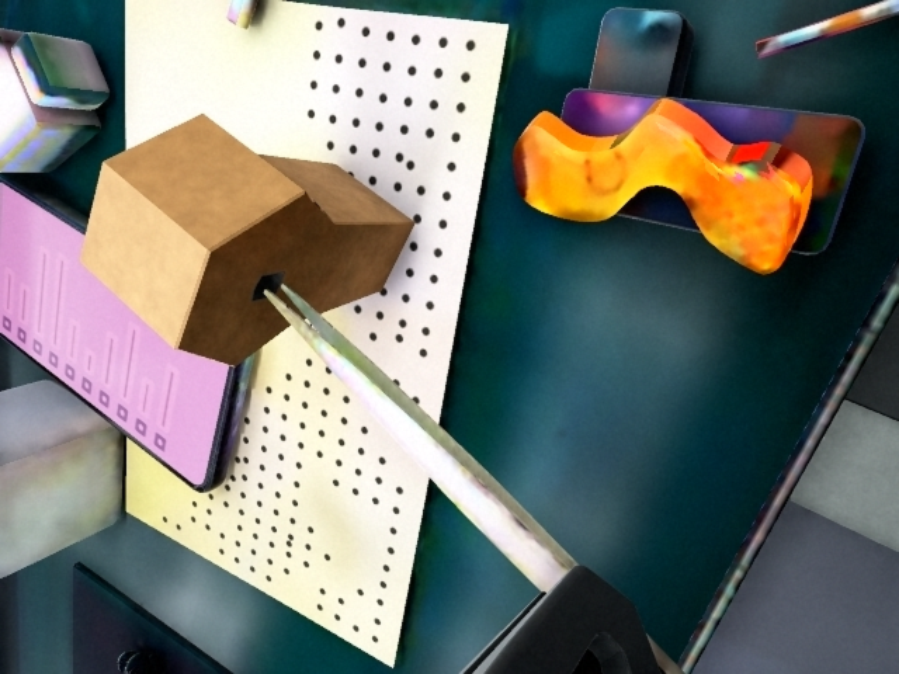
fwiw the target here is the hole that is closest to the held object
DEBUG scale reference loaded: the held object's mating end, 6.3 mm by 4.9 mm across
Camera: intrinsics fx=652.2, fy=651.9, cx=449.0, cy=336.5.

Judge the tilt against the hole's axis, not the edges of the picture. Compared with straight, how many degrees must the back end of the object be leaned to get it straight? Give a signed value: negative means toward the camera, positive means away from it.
-6°

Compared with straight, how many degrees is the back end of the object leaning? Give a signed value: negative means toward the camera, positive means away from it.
+6°

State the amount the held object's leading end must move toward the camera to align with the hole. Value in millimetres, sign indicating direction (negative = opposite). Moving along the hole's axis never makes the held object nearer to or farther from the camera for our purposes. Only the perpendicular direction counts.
-0.3

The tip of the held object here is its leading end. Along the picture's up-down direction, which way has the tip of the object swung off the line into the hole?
Upward

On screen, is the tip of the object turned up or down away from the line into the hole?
up

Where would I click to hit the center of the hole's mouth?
x=267, y=286

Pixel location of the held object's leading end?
x=273, y=287

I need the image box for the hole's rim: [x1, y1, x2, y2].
[252, 272, 283, 300]

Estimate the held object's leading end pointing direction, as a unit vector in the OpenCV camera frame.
[-0.71, -0.69, 0.17]

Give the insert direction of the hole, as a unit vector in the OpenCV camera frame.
[-0.76, -0.59, 0.27]

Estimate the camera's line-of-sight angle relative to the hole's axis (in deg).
60

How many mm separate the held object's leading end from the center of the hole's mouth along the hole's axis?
1.5 mm

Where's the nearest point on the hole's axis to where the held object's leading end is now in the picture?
x=272, y=290

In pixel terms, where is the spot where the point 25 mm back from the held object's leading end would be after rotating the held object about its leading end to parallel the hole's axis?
x=354, y=354

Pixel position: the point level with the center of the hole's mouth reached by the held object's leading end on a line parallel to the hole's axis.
x=269, y=283

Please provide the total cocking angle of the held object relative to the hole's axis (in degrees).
8
